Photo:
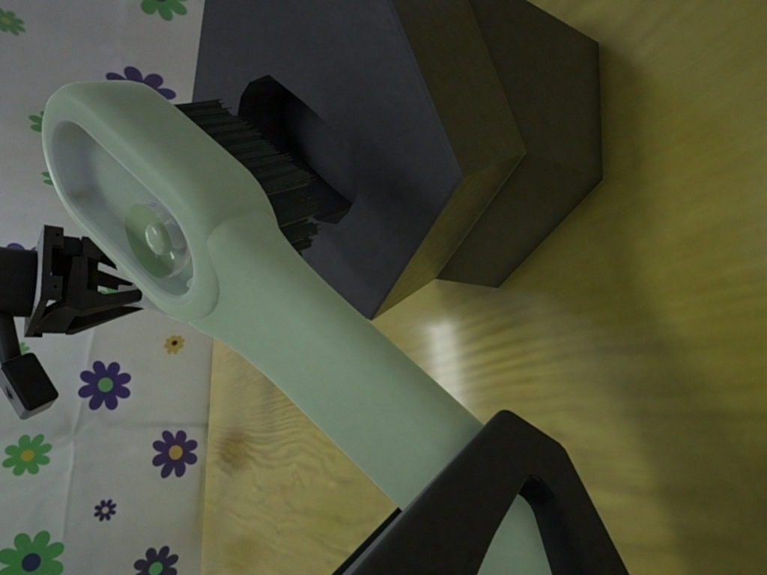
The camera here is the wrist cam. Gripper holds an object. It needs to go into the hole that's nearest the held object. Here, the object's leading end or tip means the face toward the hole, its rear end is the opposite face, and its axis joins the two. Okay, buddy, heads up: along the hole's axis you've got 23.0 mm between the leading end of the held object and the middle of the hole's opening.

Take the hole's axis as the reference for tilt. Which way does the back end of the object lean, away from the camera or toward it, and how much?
Toward the camera, 5 degrees.
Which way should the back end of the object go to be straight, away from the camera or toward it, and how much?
Away from the camera, 5 degrees.
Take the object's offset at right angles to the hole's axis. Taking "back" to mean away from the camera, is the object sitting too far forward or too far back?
too far forward
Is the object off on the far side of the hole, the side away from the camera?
No
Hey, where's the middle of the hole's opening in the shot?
(293, 150)
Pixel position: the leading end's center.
(253, 178)
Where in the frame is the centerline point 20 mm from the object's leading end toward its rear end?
(195, 192)
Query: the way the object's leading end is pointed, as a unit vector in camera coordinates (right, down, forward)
[0.54, -0.36, 0.76]
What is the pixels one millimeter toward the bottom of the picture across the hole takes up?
3.2
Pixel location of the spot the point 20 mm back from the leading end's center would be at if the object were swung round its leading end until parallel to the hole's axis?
(192, 193)
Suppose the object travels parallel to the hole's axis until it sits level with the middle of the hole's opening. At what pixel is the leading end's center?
(310, 164)
